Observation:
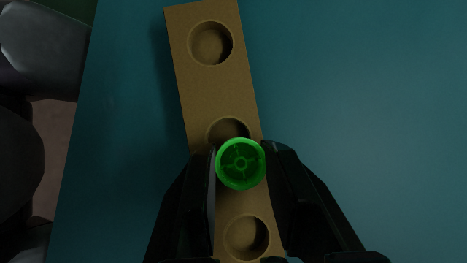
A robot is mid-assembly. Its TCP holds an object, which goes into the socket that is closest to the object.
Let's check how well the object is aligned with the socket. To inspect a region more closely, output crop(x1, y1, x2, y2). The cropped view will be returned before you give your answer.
crop(150, 103, 310, 263)
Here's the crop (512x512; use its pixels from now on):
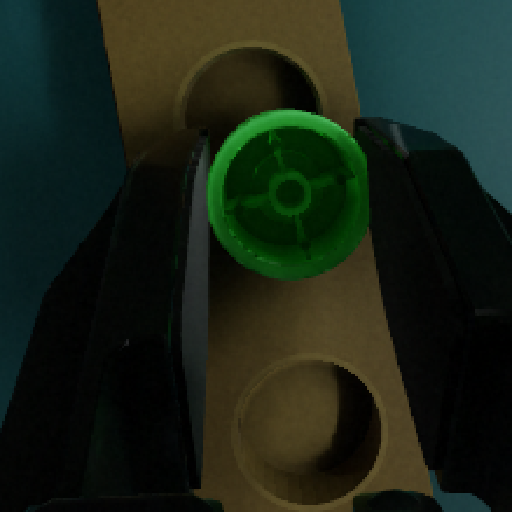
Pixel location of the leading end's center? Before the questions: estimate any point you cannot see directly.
[285, 181]
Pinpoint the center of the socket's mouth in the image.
[251, 118]
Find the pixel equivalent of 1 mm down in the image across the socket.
5.3
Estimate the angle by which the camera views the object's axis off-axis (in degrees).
8°
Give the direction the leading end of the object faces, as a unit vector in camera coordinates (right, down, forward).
[-0.03, 0.01, 1.00]
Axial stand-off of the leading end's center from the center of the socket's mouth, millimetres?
Unclear when looking along the axis: about 2 to 15 mm. A look from the side would help.
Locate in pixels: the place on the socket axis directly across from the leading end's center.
[251, 119]
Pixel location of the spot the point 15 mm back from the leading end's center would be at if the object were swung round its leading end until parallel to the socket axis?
[289, 194]
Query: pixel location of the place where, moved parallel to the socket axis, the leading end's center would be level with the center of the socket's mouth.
[283, 178]
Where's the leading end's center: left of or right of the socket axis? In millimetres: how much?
Right, 6.1 mm
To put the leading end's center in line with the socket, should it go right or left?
Left
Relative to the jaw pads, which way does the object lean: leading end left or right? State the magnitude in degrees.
0°
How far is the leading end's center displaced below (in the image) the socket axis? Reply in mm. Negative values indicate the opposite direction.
11.3
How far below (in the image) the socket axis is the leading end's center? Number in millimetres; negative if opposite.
11.3
